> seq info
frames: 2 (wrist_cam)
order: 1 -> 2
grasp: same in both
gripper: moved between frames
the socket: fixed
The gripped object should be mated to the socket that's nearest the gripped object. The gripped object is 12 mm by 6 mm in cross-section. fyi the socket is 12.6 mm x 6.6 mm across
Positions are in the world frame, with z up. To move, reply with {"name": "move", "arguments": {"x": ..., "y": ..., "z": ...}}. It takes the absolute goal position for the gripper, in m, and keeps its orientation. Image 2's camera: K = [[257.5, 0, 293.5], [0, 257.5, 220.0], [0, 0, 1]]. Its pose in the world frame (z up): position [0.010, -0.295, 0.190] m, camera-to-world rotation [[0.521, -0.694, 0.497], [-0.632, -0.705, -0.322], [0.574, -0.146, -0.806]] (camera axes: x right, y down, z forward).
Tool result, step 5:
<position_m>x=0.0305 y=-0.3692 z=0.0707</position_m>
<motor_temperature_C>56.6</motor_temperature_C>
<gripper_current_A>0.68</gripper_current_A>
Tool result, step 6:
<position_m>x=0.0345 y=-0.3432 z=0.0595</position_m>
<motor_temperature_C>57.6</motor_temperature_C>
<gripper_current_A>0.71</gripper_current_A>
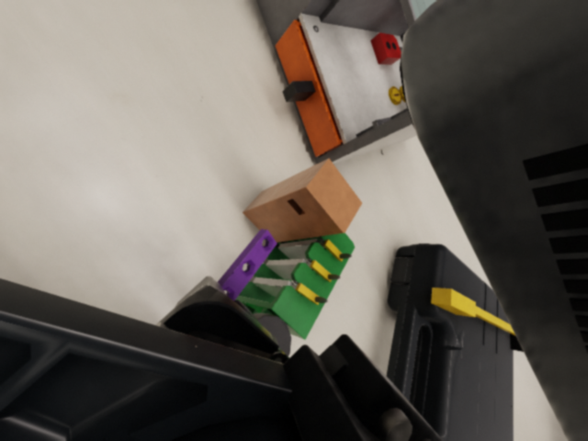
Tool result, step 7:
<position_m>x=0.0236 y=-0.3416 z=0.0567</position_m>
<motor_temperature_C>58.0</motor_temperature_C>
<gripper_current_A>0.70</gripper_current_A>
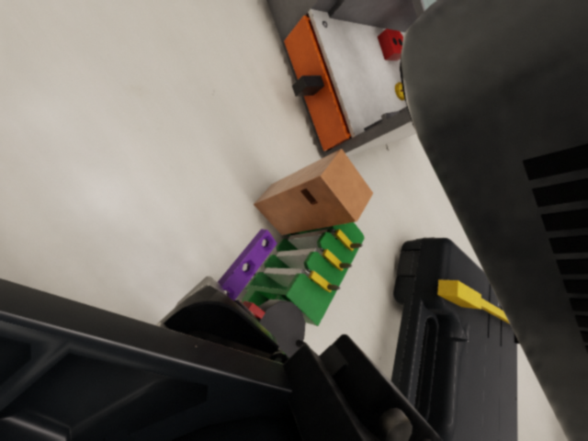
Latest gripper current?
0.70 A

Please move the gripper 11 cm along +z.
{"name": "move", "arguments": {"x": 0.0236, "y": -0.3416, "z": 0.1667}}

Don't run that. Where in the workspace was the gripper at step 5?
x=0.0305 y=-0.3692 z=0.0707
